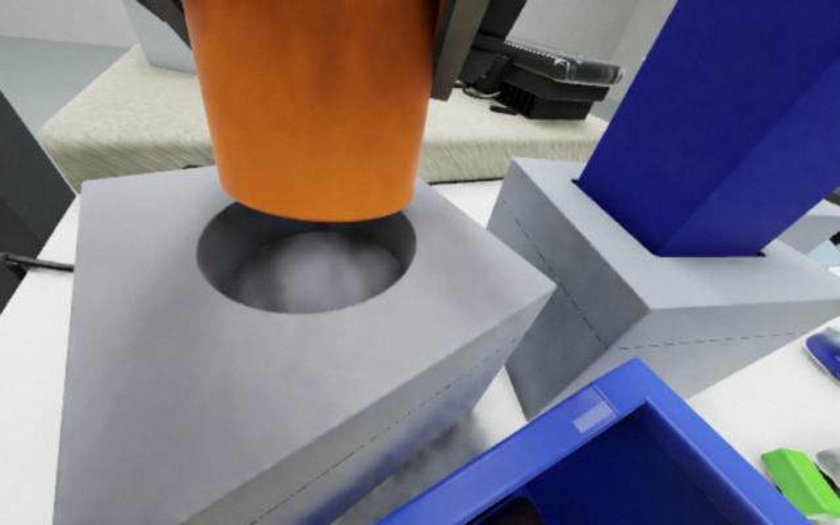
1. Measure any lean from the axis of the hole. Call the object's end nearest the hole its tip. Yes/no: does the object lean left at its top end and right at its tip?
no
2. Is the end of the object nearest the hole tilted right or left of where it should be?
left
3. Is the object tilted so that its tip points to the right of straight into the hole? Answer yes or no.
no
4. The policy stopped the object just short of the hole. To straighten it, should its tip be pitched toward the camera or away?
Its tip should be pitched away from the camera.
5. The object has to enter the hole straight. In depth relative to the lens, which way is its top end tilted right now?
Away from the lens
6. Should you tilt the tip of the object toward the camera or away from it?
away
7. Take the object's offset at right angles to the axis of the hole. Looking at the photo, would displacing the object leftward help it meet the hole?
Yes
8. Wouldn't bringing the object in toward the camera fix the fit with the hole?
Yes
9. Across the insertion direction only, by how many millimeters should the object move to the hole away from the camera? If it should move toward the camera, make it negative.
-11.2 mm
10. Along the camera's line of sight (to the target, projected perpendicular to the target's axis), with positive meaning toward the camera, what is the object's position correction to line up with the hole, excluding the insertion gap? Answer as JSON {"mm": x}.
{"mm": 11.2}
